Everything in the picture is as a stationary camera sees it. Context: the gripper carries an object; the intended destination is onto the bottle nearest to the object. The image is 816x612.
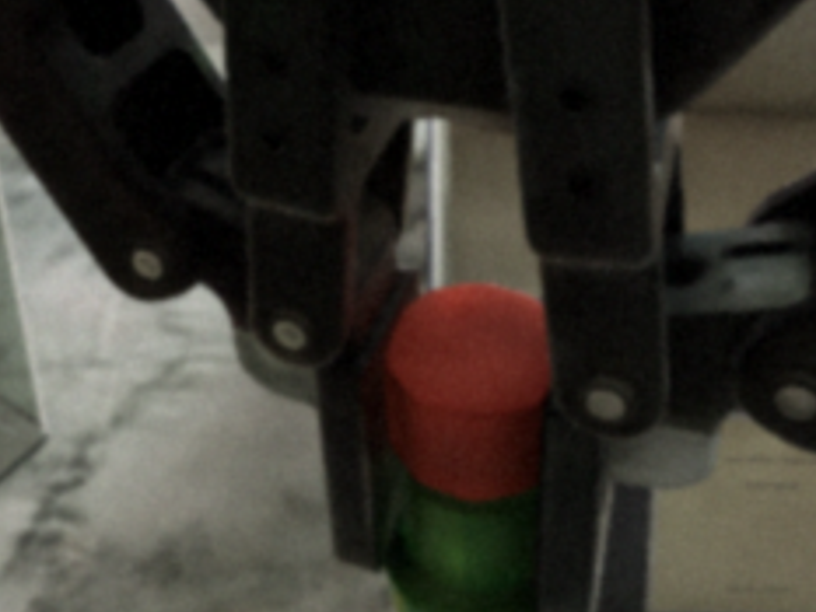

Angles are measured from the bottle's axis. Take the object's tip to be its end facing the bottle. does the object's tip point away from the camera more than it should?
yes
